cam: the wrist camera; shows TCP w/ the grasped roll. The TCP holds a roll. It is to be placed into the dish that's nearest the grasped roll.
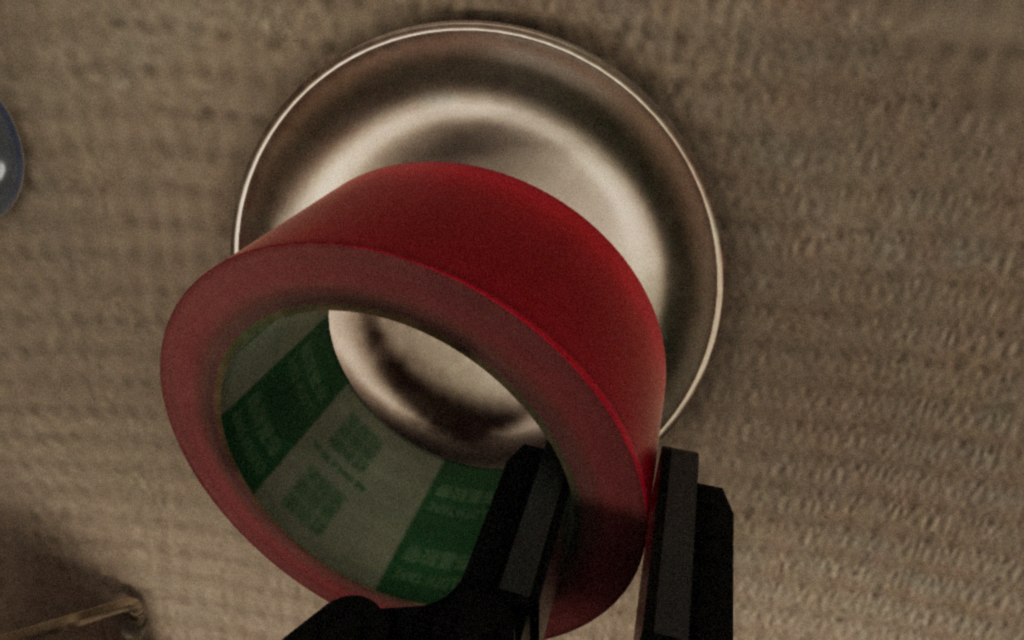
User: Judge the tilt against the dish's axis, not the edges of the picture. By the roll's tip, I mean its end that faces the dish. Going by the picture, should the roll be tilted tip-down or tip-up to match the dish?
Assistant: tip-down
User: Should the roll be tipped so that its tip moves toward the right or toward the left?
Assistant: Its tip should move toward the left.
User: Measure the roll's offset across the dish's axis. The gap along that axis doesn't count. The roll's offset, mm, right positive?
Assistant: 2 mm
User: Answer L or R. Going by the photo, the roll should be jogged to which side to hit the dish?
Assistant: L
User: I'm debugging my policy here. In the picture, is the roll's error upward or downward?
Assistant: Downward
